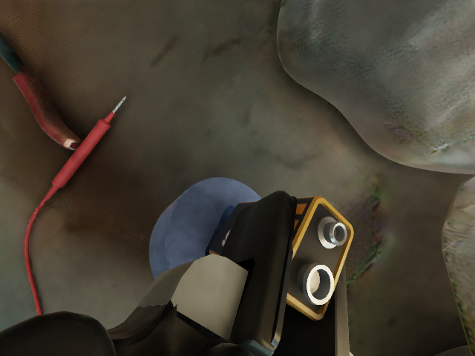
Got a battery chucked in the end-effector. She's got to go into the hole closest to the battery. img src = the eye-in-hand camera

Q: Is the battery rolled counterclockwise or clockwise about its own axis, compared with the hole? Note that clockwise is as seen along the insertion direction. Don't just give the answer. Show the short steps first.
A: Across its leading end, its midline runs from (221, 263) to (253, 210)
Matched to the hole, that would run from (222, 263) to (252, 210)
So it's rolled about 2° clockwise
=> clockwise

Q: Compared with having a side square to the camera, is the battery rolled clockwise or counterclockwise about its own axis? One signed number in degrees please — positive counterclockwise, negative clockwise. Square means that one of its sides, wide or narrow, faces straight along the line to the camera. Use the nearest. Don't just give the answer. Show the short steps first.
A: Across its leading end, its midline runs from (221, 263) to (253, 210)
Square to the camera, that would run from (231, 267) to (244, 206)
So it's rolled about 21° clockwise
=> -21

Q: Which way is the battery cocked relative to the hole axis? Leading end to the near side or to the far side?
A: far side

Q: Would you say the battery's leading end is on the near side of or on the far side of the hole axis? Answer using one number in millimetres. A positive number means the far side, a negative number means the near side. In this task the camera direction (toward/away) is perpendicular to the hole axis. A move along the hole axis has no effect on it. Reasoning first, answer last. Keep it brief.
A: Leading end at (238, 235), hole at (232, 237)
Gap along the axis ≈ 5.2 mm
Pushed straight in, it lands at (231, 237)
Its miss has a component of 0.9 px to the near side
Scale that way ≈ 1.86 px/mm
Offset = 0.9 / 1.86 = 0.5 mm
=> -0.5

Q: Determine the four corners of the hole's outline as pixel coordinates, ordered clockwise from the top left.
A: (228, 202), (256, 222), (237, 278), (202, 256)

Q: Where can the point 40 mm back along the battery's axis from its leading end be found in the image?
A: (305, 251)

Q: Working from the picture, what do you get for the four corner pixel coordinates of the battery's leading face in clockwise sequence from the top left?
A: (239, 199), (265, 221), (236, 273), (205, 252)

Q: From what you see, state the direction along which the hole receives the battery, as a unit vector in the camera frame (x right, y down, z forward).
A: [-0.55, 0.38, 0.75]

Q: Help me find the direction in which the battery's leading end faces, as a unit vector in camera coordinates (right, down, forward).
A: [-0.44, 0.14, 0.89]

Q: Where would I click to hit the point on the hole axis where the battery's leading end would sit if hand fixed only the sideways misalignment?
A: (239, 235)
